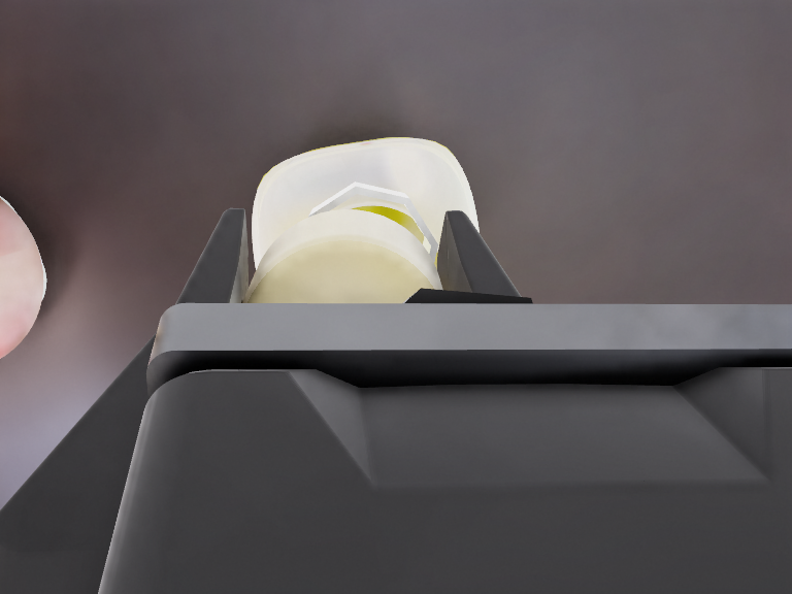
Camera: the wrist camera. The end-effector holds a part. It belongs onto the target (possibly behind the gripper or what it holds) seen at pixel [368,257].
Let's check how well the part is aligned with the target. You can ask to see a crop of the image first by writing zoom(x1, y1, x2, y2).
zoom(210, 100, 520, 410)
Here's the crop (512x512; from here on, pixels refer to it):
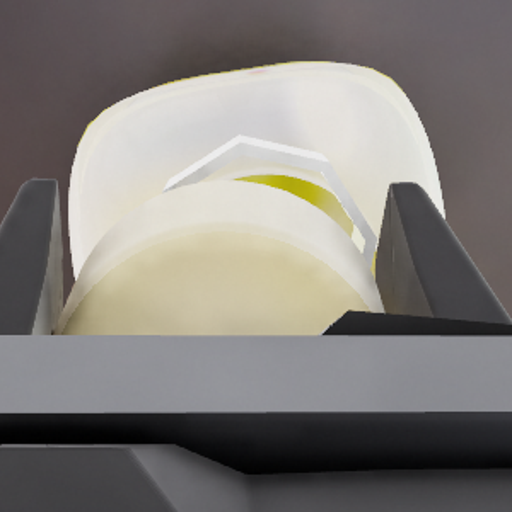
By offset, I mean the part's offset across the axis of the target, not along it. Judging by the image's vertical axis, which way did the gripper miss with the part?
Down
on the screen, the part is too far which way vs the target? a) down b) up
a
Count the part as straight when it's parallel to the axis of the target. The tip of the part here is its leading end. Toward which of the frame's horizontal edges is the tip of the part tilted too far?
Toward the top edge
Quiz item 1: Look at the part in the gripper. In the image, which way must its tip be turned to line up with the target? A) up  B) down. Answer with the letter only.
B
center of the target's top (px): (261,259)
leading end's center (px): (225,337)
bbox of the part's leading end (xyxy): [65, 181, 383, 485]
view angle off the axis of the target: 7.6 degrees
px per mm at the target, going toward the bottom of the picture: 8.2
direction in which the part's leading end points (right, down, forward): [-0.04, -0.28, 0.96]
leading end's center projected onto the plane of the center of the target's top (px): (225,301)
